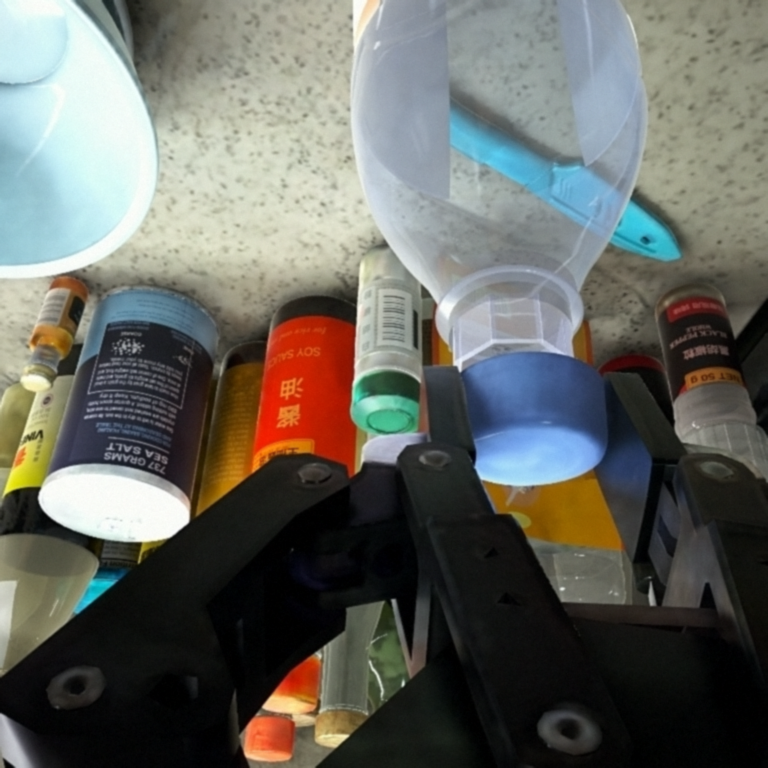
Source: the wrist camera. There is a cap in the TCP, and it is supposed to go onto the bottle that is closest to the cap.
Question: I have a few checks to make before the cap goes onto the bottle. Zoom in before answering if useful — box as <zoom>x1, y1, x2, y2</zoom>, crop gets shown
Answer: <zoom>400, 260, 660, 520</zoom>
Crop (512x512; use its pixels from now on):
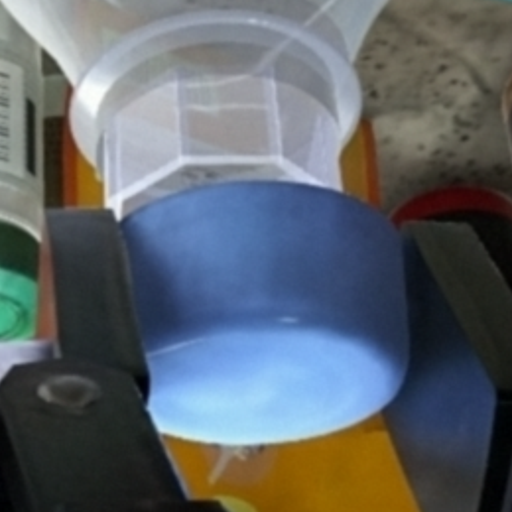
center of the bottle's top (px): [221, 226]
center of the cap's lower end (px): [246, 258]
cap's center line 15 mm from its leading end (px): [254, 387]
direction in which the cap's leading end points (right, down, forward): [0.03, -0.87, 0.50]
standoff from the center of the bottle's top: 5.8 mm
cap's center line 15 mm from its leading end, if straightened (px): [256, 381]
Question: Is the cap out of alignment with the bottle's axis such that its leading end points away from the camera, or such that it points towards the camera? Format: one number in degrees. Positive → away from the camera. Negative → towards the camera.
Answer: -5
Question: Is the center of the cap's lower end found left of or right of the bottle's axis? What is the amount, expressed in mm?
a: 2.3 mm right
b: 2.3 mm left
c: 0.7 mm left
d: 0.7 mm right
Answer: a
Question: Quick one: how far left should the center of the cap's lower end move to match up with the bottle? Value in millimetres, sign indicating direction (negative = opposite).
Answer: 2.3
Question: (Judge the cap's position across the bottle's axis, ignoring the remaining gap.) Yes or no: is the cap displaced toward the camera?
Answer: Yes
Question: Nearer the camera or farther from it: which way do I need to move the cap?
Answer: Farther from it.
